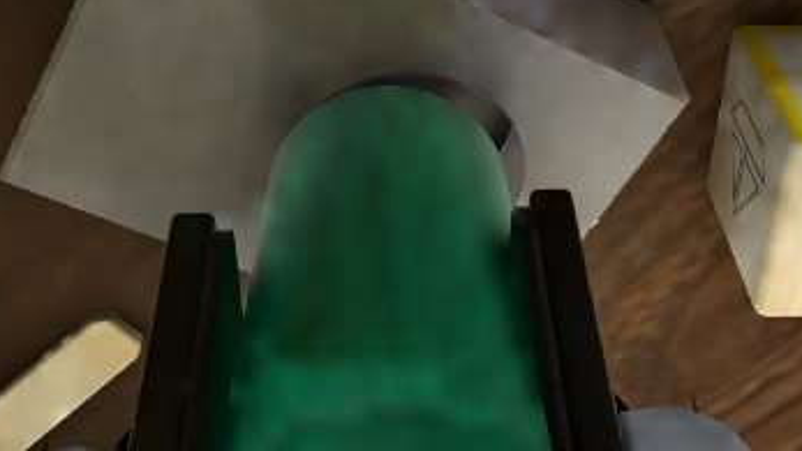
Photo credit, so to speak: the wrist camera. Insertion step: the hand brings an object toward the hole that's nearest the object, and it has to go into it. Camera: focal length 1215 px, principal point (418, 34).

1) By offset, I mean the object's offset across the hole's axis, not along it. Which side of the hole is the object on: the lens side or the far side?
the lens side
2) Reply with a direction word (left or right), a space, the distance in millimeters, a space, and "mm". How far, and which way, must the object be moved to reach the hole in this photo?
right 3 mm
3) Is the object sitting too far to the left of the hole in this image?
Yes
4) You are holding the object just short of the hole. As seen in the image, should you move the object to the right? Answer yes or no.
Yes
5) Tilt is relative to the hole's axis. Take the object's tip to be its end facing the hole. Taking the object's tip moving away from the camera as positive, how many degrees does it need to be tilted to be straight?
-9°
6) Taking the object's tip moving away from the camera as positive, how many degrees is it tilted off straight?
9°
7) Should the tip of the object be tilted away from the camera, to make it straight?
No
